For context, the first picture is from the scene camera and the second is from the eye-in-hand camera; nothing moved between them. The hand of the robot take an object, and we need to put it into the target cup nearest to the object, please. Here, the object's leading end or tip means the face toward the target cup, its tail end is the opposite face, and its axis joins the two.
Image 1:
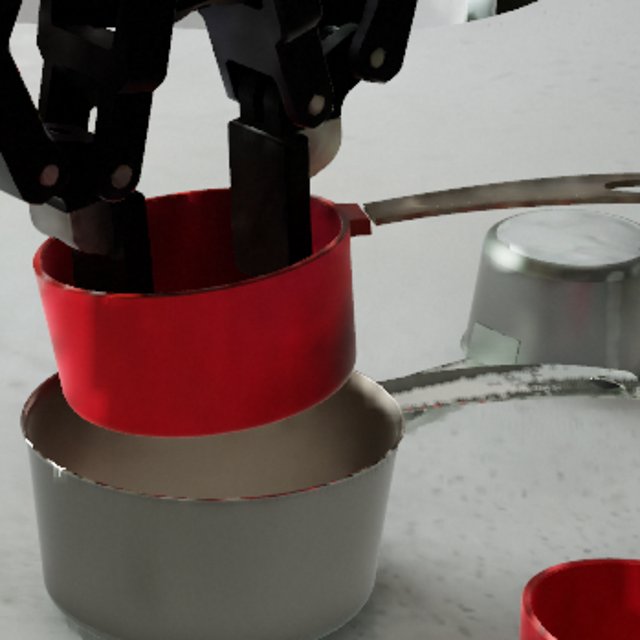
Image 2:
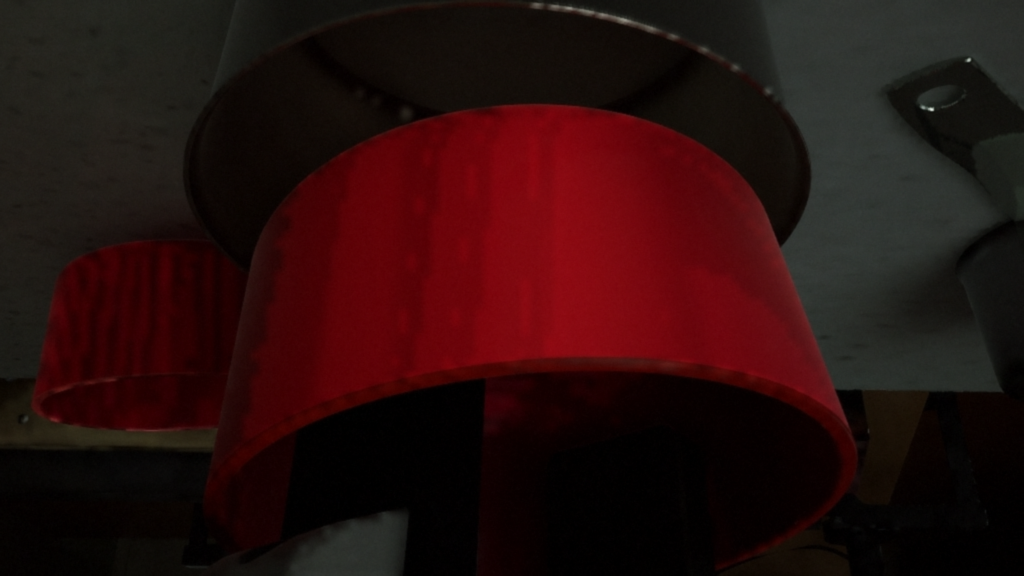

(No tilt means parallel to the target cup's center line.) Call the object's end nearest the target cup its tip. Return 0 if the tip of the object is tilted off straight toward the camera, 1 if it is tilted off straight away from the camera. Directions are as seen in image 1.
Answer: 0
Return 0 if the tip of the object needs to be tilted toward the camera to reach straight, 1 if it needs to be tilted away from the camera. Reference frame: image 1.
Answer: 1
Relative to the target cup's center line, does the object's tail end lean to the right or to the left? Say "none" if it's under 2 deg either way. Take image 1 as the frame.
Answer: Left
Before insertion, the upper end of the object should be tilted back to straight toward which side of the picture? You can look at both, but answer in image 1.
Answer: Right
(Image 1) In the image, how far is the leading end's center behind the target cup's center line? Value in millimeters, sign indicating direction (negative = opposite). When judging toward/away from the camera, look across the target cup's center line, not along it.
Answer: 1.0
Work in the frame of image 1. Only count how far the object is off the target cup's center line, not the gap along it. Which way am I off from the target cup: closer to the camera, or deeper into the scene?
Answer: Deeper into the scene.
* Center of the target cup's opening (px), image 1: (211, 417)
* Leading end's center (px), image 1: (211, 385)
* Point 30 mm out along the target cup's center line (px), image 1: (214, 298)
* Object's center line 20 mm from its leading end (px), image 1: (200, 304)
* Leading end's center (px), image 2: (511, 267)
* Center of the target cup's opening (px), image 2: (504, 220)
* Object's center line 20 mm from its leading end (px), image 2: (522, 397)
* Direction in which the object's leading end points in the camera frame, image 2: [-0.07, -0.83, 0.56]
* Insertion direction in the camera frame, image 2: [0.00, -0.90, 0.44]
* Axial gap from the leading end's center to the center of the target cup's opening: 7.6 mm
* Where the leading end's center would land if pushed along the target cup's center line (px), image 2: (511, 219)
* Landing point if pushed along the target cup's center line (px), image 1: (210, 415)
